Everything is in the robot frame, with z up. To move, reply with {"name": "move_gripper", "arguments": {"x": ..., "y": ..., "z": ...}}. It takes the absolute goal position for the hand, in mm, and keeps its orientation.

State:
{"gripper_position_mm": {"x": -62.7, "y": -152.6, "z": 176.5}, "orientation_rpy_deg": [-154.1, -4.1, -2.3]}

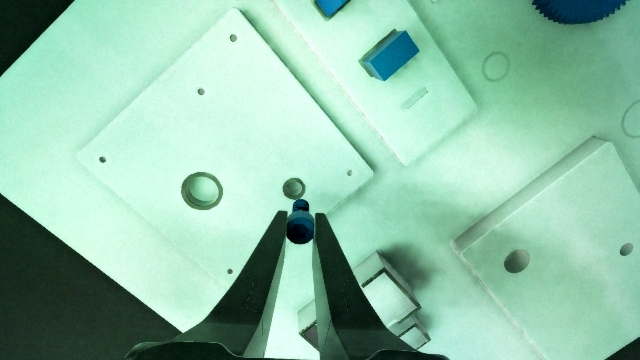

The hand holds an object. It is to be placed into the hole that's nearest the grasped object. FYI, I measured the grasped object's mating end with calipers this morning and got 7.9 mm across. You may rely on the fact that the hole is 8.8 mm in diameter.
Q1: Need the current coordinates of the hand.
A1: {"x": -62.7, "y": -152.6, "z": 176.5}
